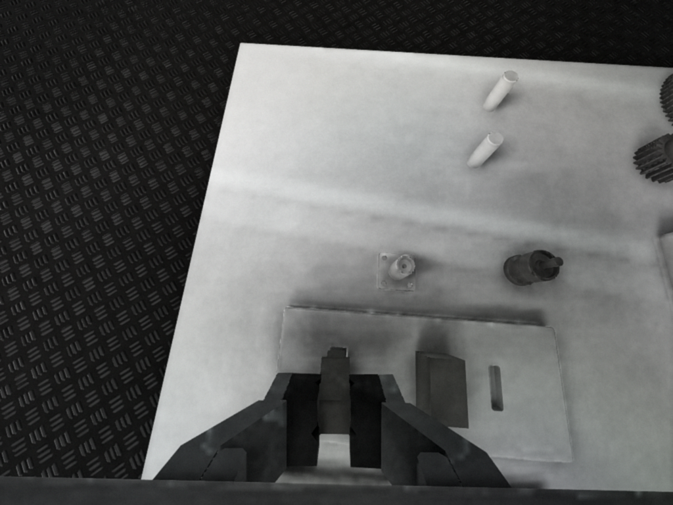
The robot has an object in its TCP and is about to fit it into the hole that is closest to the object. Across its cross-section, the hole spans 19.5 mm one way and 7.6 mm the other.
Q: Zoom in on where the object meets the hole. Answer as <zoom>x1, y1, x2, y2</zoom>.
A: <zoom>270, 320, 390, 440</zoom>
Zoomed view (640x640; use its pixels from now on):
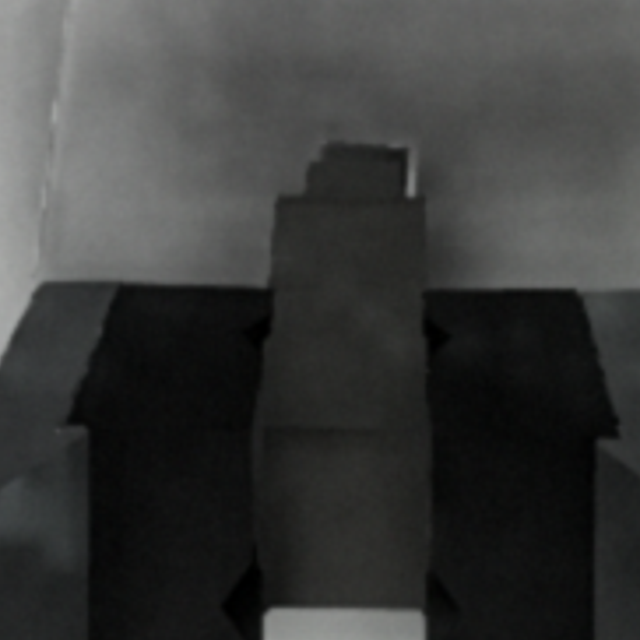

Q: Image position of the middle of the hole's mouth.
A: x=360, y=279

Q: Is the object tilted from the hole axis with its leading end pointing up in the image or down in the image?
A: Up

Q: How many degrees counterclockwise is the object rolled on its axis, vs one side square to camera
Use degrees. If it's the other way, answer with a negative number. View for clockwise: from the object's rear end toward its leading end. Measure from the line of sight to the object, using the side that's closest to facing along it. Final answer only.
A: 3

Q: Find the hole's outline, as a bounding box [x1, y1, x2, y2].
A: [300, 139, 417, 426]

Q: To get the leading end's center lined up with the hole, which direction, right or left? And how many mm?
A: Right, 0.4 mm

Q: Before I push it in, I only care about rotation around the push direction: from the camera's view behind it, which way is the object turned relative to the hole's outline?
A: Counterclockwise

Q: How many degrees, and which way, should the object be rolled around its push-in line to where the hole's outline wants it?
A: 4° clockwise.

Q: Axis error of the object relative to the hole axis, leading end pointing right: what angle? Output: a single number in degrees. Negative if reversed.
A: 2

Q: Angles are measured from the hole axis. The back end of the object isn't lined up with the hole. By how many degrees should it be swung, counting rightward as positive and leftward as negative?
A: +2°

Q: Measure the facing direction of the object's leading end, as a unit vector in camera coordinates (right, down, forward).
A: [0.02, 0.02, 1.00]

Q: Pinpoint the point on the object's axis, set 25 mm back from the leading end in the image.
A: x=343, y=511

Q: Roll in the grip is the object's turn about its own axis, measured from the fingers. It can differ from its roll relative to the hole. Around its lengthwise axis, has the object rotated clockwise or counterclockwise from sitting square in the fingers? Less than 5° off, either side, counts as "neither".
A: neither

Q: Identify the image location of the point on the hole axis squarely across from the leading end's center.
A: x=360, y=290

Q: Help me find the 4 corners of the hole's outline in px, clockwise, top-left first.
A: x=321, y=139, x=417, y=147, x=401, y=426, x=300, y=418

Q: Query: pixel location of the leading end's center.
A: x=355, y=286

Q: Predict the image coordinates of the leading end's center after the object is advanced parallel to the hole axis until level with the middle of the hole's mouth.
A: x=355, y=275
